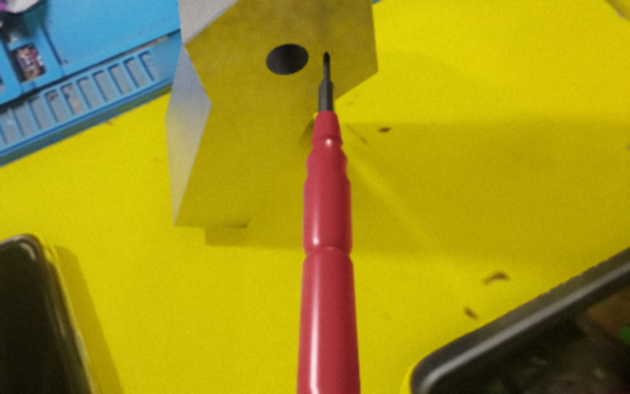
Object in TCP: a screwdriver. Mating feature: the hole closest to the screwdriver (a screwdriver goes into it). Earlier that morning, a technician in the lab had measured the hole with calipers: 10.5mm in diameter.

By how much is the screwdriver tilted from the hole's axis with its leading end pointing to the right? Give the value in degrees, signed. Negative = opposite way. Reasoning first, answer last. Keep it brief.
Leading end at (326, 50)
50 mm back along its center line: (327, 238)
If it were straight, that would be at (375, 232)
The difference has a component of 47.6 px to the left
At about 5.06 px/mm, that's 47.6 / 5.06 = 9.4 mm
Its tail end leans asin(9.4 / 50) = 11° that way, so its leading end points to the right
Answer: 11
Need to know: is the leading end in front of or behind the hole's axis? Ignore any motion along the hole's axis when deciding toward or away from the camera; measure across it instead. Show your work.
Leading end at (326, 50), hole at (287, 59)
Gap along the axis ≈ 2.0 mm
Pushed straight in, it lands at (324, 45)
Its miss has a component of 5.1 px toward the viewer
Scale that way ≈ 2.93 px/mm
Offset = 5.1 / 2.93 = 1.7 mm
Answer: In front
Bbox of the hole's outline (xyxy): [265, 43, 308, 75]
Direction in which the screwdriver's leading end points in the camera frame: [0.00, -0.86, 0.51]
